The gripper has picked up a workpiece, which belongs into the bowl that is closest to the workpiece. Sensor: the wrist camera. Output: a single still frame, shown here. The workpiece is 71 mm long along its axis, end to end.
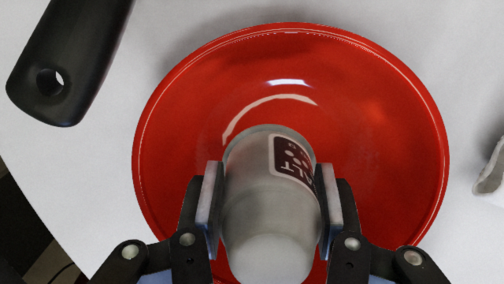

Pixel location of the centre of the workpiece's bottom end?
(268, 166)
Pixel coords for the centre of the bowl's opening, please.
(287, 185)
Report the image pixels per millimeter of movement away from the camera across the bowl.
1.7
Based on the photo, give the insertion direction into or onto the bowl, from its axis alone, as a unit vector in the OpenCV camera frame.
[0.04, -0.40, 0.91]
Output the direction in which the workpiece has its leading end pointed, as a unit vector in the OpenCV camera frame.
[0.03, -0.40, 0.92]
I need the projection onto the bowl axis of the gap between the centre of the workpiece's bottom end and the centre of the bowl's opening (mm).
2.3 mm
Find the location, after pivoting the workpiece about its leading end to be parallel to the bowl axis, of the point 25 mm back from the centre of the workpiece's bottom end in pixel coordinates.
(268, 192)
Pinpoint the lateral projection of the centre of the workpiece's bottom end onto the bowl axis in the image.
(287, 187)
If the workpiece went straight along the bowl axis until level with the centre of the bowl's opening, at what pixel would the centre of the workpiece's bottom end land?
(268, 164)
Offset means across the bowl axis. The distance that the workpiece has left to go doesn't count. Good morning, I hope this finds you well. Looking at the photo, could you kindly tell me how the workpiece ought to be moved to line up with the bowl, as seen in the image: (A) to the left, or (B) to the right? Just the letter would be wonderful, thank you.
B
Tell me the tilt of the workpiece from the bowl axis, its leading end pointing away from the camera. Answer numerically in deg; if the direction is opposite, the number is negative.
+0.3
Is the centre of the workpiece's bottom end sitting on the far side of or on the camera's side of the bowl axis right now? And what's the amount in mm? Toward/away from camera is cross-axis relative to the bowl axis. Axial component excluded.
camera's side, 12.5 mm
